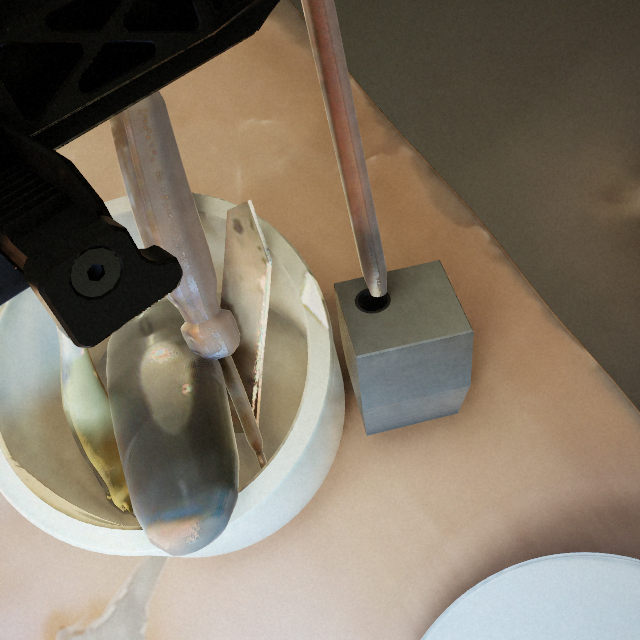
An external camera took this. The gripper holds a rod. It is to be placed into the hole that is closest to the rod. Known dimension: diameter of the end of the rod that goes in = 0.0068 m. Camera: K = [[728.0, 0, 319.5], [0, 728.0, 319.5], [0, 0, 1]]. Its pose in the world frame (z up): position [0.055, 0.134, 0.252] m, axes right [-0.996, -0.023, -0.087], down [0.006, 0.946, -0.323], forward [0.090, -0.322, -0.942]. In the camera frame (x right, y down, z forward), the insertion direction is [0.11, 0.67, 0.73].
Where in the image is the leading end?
(378, 291)
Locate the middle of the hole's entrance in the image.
(372, 300)
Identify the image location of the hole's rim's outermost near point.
(373, 311)
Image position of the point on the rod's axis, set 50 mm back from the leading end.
(345, 130)
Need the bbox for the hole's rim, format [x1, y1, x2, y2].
[357, 289, 387, 311]
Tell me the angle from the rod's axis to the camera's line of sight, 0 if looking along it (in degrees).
52 degrees
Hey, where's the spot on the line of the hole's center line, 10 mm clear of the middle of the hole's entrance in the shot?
(370, 275)
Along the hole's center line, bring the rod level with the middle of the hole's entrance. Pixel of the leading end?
(379, 297)
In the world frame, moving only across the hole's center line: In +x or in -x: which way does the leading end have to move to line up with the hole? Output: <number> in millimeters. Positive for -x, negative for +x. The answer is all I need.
-1.9
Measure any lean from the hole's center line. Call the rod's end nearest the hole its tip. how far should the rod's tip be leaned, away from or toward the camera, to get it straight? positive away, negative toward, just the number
+7°
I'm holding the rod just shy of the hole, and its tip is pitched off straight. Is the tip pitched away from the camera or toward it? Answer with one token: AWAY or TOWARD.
TOWARD
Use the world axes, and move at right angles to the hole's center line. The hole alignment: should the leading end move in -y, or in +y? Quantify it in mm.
+y, 0.9 mm
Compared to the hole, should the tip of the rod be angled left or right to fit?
Left.
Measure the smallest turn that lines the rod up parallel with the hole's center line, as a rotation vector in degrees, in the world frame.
[-7, -6, -2]
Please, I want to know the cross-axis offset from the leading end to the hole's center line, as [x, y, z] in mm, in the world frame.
[1.9, 0.9, 0.3]
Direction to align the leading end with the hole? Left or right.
left
